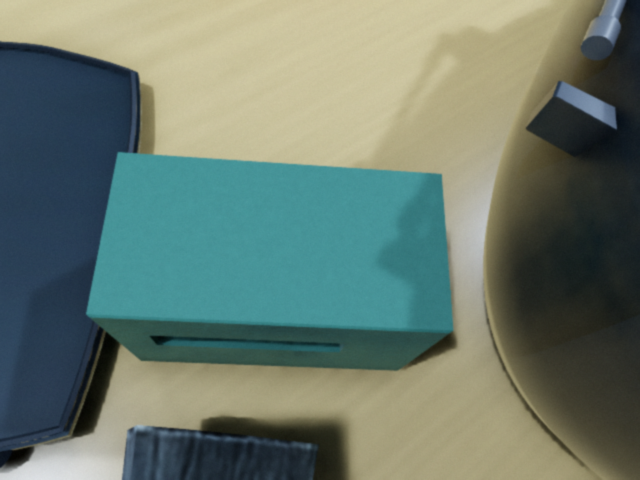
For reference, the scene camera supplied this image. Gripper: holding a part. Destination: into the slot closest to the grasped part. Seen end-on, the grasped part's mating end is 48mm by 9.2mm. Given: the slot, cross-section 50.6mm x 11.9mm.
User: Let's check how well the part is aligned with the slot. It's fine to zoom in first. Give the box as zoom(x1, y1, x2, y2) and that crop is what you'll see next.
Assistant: zoom(0, 100, 380, 480)
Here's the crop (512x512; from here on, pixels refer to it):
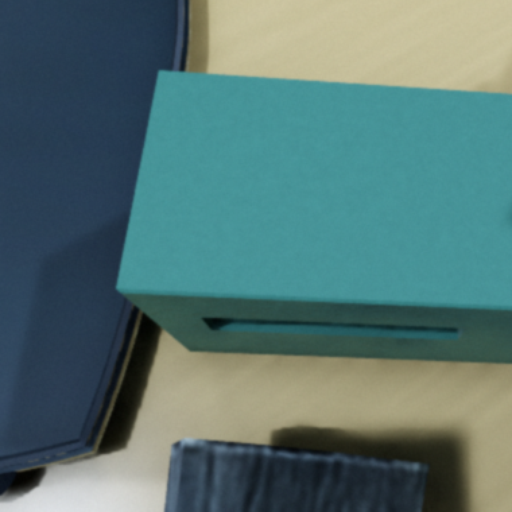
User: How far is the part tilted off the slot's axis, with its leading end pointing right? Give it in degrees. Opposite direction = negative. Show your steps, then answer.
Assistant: Leading end at (307, 452)
10 mm back along its center line: (301, 511)
If it were straight, that would be at (303, 511)
The difference has a component of 1.2 px left
At about 5.57 px/mm, that's 1.2 / 5.57 = 0.2 mm
Its tail end leans asin(0.2 / 10) = 1° that way, so its leading end points right
=> 1
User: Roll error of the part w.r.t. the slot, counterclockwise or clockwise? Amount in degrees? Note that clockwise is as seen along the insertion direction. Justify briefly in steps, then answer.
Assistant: Across its leading end, its midline runs from (178, 438) to (418, 465)
Matched to the slot, that would run from (177, 446) to (435, 458)
So it's rolled about 25° clockwise
=> 25° clockwise
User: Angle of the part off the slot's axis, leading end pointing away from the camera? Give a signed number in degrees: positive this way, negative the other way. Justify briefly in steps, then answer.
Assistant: If it were straight, the part would be seen about 87° from end-on
It's seen about 82° from end-on
Its tail end leans 87 - 82 = 5° towards the camera, so its leading end points away from the camera
=> 5
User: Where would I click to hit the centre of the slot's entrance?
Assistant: (335, 329)
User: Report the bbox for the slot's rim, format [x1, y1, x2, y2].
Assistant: [200, 317, 465, 340]
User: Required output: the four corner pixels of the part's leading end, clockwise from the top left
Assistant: (172, 441), (185, 434), (430, 463), (407, 467)
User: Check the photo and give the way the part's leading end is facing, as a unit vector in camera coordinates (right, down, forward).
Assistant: [0.03, -0.88, 0.48]
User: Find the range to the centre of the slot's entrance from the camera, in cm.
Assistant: 14.9 cm
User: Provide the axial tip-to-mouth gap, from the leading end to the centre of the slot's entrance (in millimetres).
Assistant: 23.3
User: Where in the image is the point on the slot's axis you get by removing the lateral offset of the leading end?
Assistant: (326, 453)
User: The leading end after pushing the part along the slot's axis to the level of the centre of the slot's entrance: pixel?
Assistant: (318, 329)
